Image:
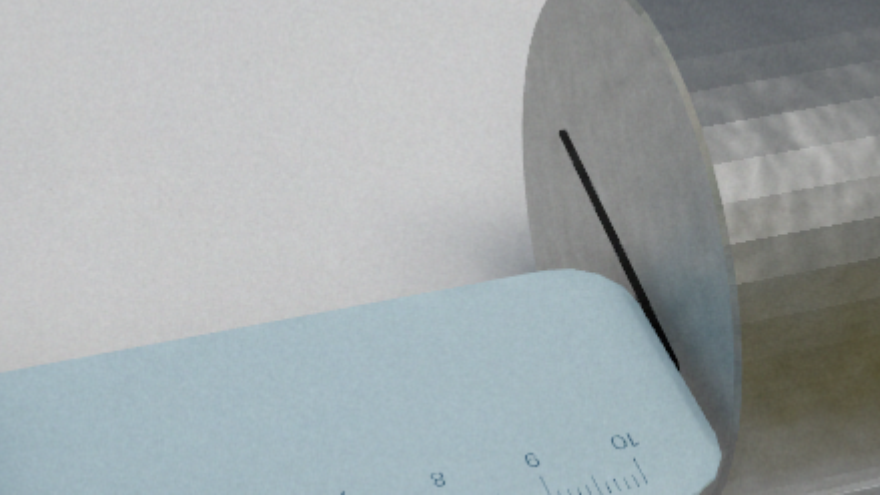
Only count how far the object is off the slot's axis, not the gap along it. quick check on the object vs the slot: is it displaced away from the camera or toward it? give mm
toward the camera, 14 mm
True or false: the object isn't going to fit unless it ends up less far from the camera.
False
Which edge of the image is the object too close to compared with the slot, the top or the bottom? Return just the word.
bottom
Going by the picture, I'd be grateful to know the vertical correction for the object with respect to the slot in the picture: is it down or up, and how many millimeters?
Up, 13 mm
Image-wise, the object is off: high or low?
Low
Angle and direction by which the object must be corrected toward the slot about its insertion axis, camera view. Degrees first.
10° clockwise
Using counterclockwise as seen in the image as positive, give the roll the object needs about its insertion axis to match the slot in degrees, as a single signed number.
-10
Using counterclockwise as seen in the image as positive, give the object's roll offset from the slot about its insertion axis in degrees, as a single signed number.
10
